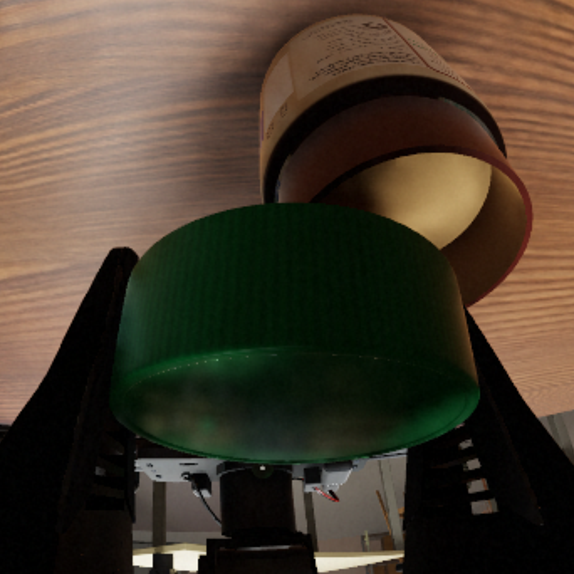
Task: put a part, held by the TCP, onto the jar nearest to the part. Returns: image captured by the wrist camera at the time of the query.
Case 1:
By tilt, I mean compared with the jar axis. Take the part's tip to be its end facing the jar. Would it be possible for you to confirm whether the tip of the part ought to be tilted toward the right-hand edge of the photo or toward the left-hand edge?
It ought to be tilted toward the left-hand edge.

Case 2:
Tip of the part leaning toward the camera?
Yes

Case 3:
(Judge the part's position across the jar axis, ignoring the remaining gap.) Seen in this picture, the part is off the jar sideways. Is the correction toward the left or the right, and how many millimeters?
Toward the right, 28 mm
